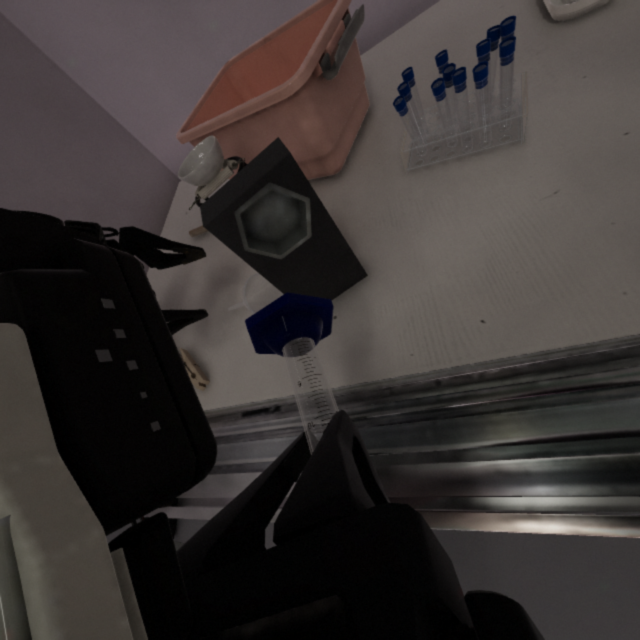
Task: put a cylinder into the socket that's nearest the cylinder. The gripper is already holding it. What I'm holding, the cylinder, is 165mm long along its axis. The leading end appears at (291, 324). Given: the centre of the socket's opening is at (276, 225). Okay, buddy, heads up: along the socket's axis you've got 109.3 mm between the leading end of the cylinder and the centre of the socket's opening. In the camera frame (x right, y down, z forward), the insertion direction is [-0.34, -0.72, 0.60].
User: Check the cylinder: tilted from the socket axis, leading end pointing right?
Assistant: yes

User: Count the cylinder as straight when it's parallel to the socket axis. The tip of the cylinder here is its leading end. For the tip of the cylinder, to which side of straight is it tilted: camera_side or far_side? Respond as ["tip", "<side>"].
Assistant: ["tip", "camera_side"]

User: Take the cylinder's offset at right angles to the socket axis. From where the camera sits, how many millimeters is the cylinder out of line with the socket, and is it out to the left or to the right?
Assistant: 18.0 mm, to the left

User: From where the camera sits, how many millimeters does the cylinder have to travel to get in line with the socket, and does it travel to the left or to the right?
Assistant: 18.0 mm, to the right
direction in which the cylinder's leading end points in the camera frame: [-0.31, -0.77, 0.56]
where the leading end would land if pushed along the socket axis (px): (256, 231)
